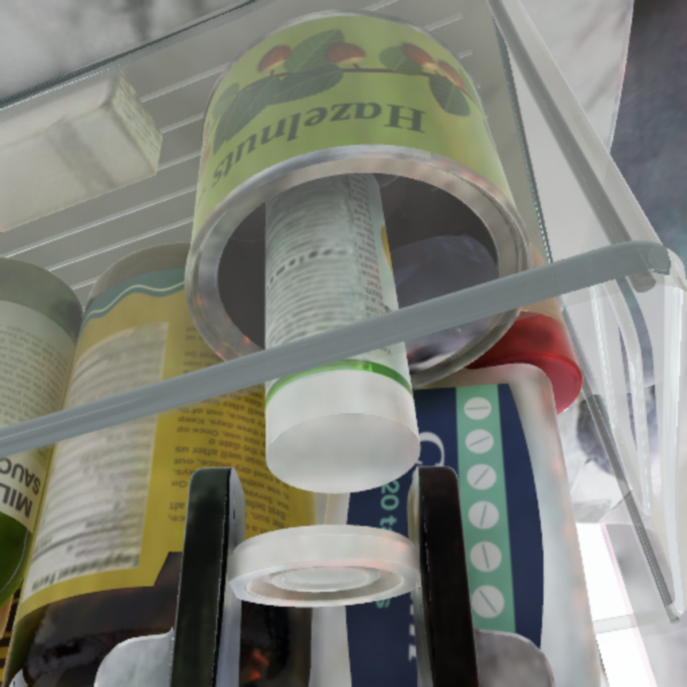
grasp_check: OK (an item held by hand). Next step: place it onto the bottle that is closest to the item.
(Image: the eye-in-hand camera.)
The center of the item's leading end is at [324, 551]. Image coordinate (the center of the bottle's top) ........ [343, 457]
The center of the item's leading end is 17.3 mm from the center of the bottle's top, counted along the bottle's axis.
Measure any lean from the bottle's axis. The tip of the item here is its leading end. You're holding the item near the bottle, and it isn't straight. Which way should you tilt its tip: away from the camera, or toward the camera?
away

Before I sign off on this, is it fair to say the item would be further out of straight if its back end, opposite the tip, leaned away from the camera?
Yes

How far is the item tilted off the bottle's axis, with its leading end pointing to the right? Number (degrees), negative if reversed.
1

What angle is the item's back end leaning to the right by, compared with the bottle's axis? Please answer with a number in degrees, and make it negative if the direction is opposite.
-1

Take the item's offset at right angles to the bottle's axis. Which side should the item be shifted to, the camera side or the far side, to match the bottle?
The camera side, 2.1 mm.

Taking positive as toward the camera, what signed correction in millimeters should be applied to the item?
+2.1 mm

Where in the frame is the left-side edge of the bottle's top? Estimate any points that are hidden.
[265, 462]

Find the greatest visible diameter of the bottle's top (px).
156 px

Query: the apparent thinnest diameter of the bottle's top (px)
80 px

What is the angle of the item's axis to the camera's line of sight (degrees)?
75 degrees
